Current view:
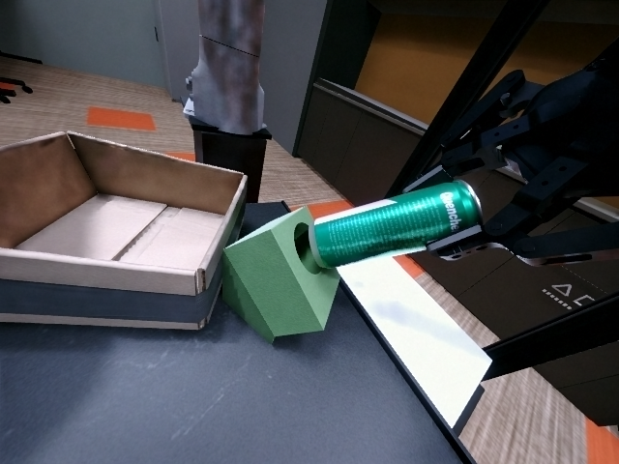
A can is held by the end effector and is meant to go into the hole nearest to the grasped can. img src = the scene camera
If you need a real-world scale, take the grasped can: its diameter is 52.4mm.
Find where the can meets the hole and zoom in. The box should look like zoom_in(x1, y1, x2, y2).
zoom_in(270, 90, 520, 340)
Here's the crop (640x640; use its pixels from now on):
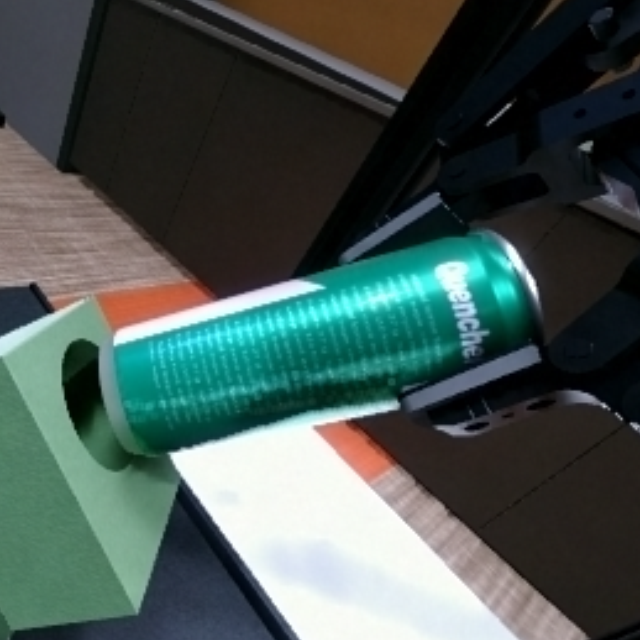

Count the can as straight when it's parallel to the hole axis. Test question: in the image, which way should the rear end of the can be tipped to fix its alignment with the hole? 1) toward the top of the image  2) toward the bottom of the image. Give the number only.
1

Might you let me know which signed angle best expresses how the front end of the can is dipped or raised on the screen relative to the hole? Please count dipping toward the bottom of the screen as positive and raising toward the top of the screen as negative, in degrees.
-5°

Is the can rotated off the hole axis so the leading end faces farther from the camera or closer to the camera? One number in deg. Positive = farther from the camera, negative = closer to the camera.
-8

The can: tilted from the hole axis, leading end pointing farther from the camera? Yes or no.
no

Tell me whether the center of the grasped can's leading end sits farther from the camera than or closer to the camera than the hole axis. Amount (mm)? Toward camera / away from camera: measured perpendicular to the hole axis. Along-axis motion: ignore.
Can't tell exactly from this view: somewhere between 9.0 mm closer and 2.0 mm farther. I'd look again from closer, or from another side.
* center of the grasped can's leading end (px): [119, 396]
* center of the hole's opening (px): [102, 403]
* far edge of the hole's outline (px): [127, 394]
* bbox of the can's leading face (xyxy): [97, 340, 138, 453]
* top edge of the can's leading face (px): [105, 340]
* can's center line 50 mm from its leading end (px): [244, 366]
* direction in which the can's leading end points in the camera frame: [-0.92, 0.24, 0.29]
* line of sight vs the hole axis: 64°
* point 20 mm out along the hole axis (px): [144, 388]
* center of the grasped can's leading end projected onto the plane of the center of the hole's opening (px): [101, 402]
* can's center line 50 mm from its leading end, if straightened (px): [238, 355]
